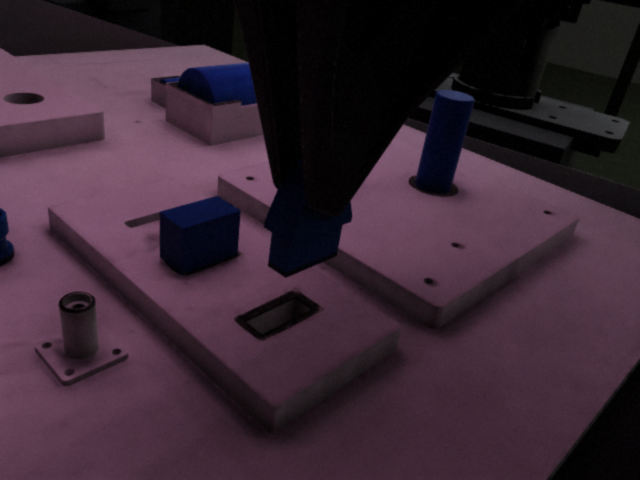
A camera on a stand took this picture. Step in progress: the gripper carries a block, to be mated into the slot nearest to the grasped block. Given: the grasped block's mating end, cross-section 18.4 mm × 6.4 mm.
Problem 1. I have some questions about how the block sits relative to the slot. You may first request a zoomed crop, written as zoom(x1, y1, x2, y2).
zoom(150, 170, 400, 420)
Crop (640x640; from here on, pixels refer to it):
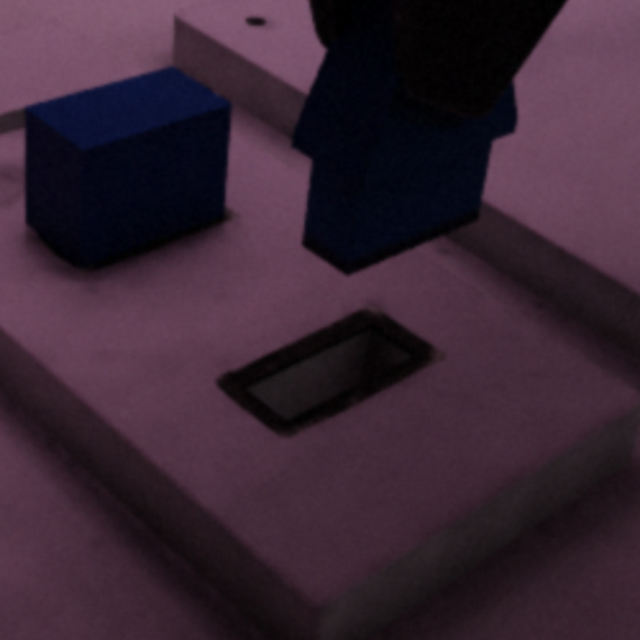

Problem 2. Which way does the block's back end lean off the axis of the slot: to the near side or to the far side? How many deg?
1° to the far side

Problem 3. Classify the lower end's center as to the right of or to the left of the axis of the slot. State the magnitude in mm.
4.4 mm right

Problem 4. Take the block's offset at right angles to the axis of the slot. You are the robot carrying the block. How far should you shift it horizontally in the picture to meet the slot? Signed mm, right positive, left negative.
-4.4 mm

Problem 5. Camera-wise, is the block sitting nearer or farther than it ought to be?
nearer

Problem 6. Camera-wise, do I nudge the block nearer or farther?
farther

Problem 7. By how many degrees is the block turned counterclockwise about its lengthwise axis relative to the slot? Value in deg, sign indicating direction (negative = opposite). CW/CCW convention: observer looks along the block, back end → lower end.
+1
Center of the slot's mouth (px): [331, 369]
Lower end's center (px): [392, 232]
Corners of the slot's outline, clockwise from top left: [240, 385], [372, 322], [417, 354], [286, 421]
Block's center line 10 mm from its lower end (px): [406, 142]
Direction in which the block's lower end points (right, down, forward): [-0.14, 0.87, 0.47]

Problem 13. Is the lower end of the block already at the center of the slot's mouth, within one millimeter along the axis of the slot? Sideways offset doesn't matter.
No
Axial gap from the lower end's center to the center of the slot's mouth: 22.1 mm
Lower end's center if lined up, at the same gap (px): [352, 196]
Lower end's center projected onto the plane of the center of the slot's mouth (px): [368, 408]
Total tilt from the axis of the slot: 1°
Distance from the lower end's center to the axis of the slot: 7.4 mm
